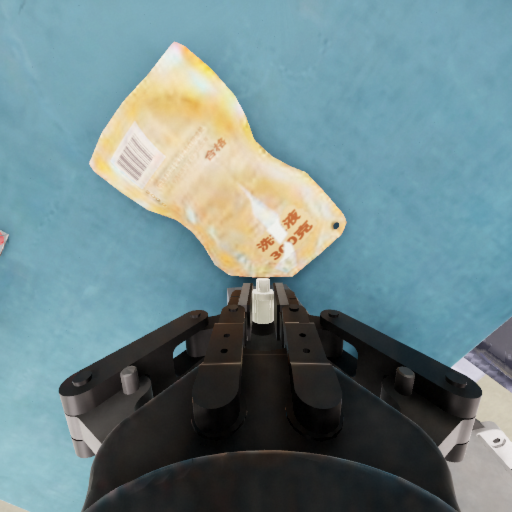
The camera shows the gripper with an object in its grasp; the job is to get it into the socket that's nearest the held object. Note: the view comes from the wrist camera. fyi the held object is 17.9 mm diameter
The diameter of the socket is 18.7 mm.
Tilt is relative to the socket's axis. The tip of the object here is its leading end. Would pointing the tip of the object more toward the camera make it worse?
Yes

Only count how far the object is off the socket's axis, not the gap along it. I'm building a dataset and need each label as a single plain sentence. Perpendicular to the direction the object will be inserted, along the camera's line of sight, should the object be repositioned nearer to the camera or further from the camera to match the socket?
It should be repositioned nearer to the camera.
